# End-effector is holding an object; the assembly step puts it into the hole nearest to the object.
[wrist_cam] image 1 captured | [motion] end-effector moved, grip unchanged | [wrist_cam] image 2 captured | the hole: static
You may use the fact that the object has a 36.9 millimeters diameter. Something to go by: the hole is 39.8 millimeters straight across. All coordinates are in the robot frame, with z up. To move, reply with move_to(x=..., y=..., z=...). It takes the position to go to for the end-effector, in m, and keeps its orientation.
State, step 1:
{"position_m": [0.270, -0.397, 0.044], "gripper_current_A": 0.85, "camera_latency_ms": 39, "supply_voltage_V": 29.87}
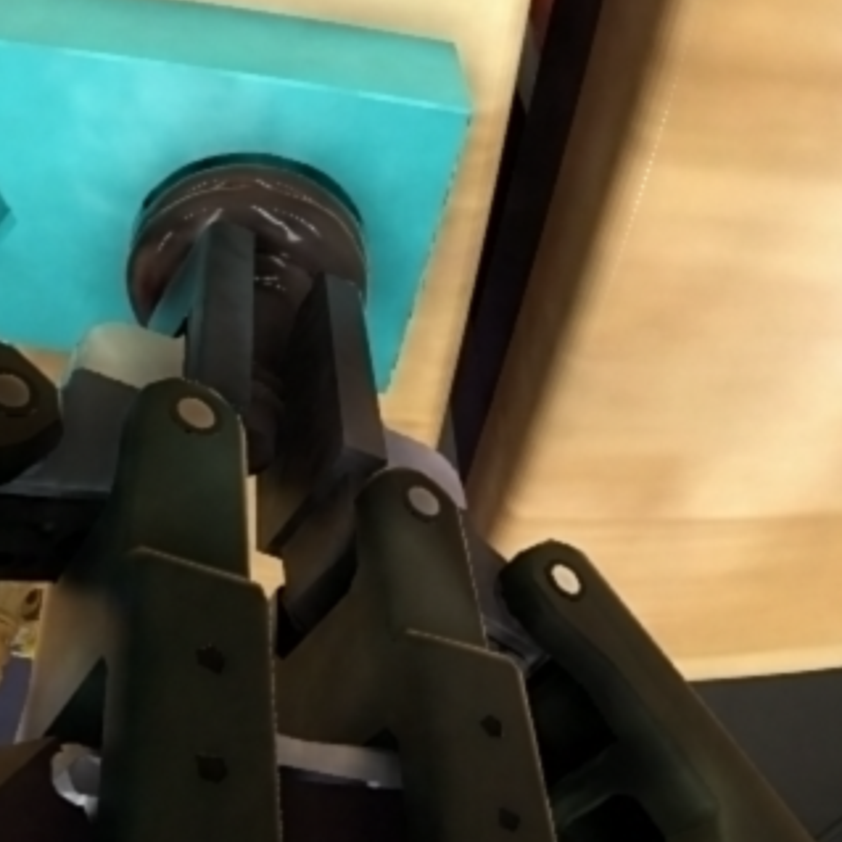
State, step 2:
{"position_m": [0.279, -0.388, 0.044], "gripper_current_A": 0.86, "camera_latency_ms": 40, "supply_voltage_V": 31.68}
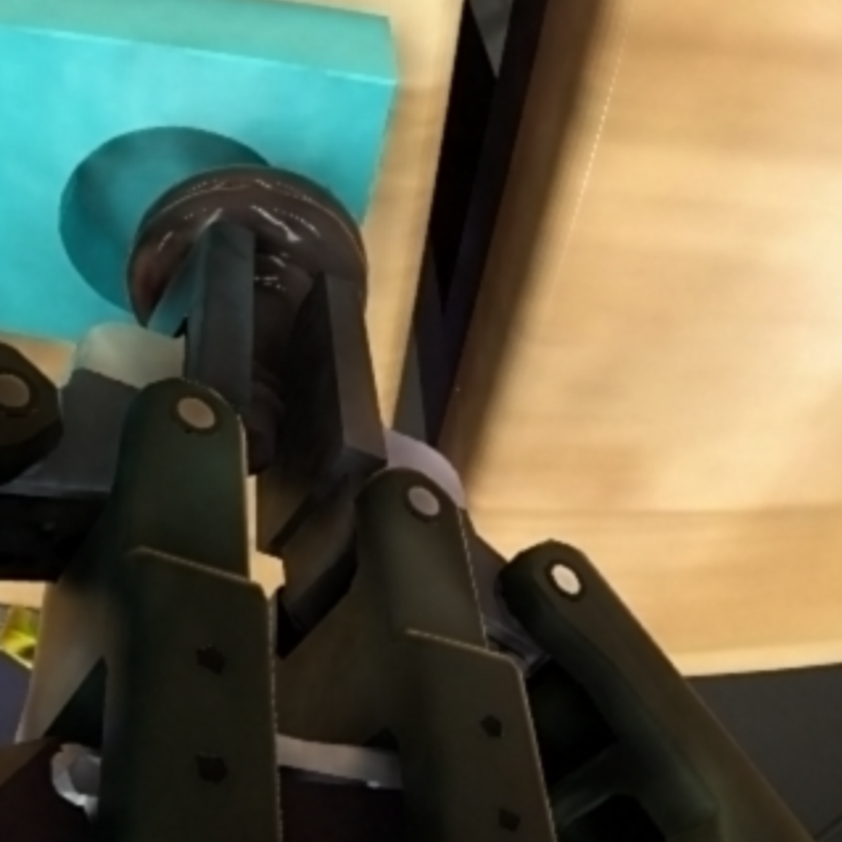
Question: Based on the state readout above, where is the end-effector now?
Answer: [0.279, -0.388, 0.044]
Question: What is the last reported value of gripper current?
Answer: 0.86 A
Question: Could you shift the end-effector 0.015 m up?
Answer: move_to(x=0.279, y=-0.388, z=0.059)
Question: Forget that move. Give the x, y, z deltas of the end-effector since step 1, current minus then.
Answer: [0.009, 0.009, 0.000]
